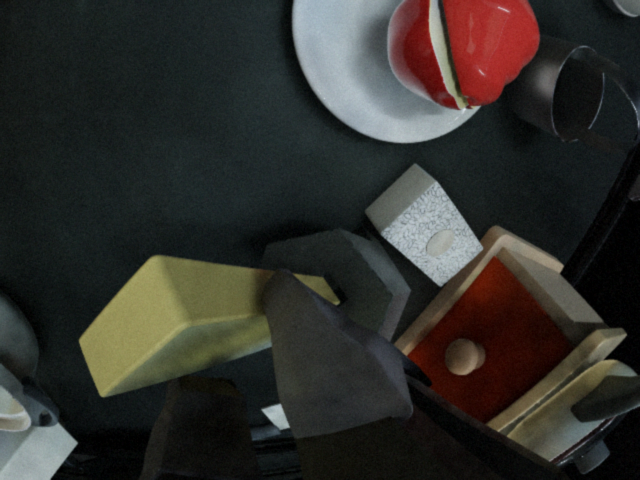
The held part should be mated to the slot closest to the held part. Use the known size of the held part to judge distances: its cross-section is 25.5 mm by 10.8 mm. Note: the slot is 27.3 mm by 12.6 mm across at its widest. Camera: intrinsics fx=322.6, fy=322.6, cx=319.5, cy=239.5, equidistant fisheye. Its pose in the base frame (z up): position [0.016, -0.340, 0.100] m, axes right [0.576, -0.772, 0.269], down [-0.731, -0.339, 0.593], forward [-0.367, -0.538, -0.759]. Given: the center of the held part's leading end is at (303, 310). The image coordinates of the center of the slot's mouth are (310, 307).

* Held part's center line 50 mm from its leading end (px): (220, 323)
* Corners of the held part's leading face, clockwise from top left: (268, 317), (323, 276), (341, 302), (284, 342)
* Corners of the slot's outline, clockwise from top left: (275, 314), (327, 270), (348, 299), (294, 341)
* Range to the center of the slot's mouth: 11.9 cm
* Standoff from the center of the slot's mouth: 0.0059 m
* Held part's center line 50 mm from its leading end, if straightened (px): (203, 328)
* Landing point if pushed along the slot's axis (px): (310, 308)
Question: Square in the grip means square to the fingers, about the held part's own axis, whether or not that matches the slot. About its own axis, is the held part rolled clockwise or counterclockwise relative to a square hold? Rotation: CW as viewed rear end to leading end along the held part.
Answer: Clockwise
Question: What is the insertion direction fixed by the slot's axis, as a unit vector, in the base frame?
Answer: [-0.19, -0.83, -0.53]
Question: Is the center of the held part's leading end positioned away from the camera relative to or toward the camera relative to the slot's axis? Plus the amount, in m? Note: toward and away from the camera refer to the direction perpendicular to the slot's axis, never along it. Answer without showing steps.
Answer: 0.0000 m
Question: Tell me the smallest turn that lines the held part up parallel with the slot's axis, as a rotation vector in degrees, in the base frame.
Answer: [-3, -2, 5]
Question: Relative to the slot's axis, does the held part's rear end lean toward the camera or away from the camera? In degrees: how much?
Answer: Toward, 6 degrees
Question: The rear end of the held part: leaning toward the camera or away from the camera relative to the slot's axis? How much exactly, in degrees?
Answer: Toward, 6 degrees
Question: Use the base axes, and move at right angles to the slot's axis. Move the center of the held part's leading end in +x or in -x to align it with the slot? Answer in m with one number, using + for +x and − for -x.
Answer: +0.0002
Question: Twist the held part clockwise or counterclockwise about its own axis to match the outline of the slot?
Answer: Counterclockwise
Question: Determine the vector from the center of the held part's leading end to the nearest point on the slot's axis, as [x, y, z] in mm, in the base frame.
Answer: [0.2, 0.2, -0.4]
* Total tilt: 6 degrees
